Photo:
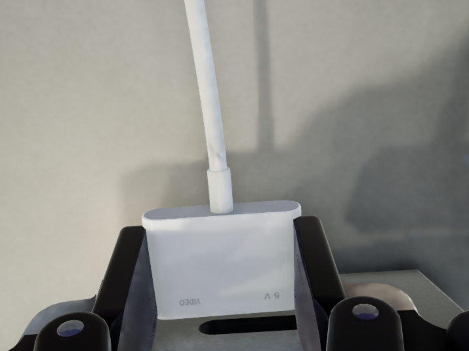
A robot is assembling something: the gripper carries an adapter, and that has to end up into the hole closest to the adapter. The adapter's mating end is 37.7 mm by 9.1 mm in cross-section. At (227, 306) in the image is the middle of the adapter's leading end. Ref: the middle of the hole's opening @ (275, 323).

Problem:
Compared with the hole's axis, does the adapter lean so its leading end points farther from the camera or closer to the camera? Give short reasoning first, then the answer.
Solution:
If it were straight, the adapter would be seen about 71° from end-on
It's seen about 61° from end-on
Its rear end leans 71 - 61 = 10° closer to the camera, so its leading end points farther from the camera
So: Farther
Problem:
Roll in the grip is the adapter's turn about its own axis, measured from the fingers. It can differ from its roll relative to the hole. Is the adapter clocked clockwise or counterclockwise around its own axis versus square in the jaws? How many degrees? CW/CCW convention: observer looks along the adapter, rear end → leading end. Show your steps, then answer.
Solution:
Across its leading end, its midline runs from (151, 312) to (301, 301)
Square in the fingers, that would run from (152, 310) to (302, 303)
So it's rolled about 3° counterclockwise
So: 3 deg counterclockwise
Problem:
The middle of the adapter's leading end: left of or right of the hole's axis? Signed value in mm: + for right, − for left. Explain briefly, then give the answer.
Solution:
Leading end at (227, 306), hole at (275, 323)
Gap along the axis ≈ 5.0 mm
Pushed straight in, it lands at (228, 326)
Its miss has a component of 47.0 px left
Scale that way ≈ 3.97 px/mm
Offset = 47.0 / 3.97 = 11.8 mm
So: -11.8
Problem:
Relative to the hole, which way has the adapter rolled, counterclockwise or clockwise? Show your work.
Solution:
Across its leading end, its midline runs from (151, 312) to (301, 301)
Matched to the hole, that would run from (152, 309) to (302, 303)
So it's rolled about 4° counterclockwise
So: Counterclockwise
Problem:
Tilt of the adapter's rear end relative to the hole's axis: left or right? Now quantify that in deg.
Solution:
1 deg right
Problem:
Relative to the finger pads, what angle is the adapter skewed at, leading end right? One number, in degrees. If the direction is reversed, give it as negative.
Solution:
-1
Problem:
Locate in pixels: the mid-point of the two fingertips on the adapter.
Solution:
(224, 255)
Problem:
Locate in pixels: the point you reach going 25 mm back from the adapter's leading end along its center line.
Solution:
(222, 213)
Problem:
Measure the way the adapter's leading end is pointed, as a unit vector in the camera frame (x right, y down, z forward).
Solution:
[0.04, 0.96, 0.29]
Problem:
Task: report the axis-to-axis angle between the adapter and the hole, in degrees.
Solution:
11
